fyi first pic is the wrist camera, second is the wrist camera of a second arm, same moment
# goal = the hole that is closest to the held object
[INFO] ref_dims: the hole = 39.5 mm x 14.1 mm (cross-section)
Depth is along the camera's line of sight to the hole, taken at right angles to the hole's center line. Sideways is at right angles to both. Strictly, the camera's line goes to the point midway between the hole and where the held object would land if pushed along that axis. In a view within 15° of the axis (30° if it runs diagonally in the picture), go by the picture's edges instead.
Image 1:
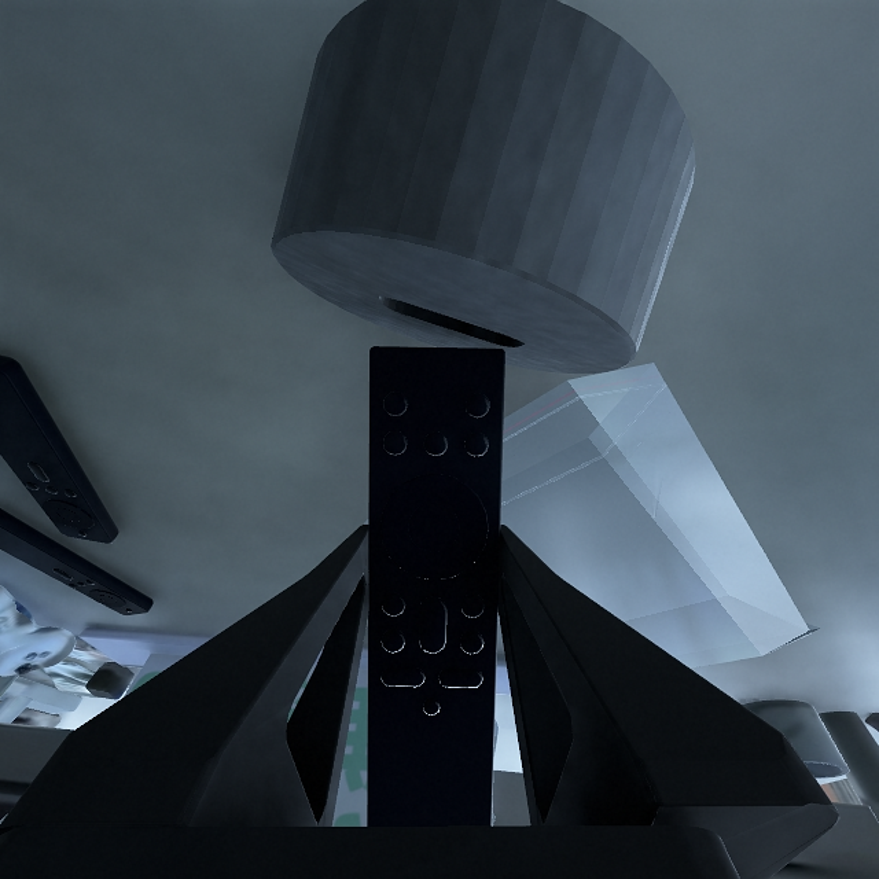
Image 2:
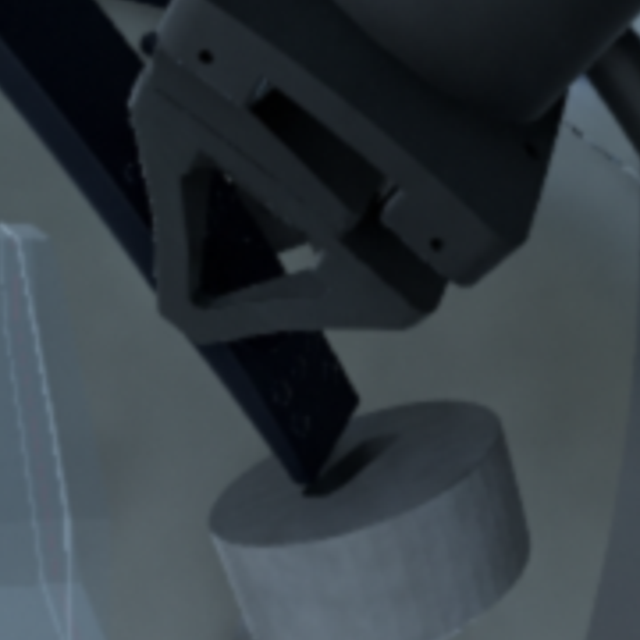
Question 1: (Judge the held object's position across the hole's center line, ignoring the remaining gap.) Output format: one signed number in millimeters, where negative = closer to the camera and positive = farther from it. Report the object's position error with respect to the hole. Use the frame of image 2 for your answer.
6.3
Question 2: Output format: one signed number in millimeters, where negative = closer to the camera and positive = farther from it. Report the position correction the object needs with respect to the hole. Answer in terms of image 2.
-6.3
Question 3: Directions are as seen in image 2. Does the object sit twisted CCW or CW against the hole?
It sits twisted 6° CCW.
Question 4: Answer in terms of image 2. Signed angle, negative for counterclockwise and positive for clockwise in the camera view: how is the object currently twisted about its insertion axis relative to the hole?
-6°
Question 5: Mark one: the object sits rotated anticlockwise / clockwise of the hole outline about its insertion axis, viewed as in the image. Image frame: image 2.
anticlockwise
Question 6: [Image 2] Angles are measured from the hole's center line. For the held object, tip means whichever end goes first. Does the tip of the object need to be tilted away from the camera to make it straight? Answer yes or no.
no
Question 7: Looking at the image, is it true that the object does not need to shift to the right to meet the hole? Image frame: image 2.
No
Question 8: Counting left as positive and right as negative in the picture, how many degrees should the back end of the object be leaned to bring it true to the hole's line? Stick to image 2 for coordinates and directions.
-9°
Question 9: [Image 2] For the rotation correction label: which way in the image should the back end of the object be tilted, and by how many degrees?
Right, 9°
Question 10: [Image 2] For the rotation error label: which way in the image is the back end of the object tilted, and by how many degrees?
Left, 9°
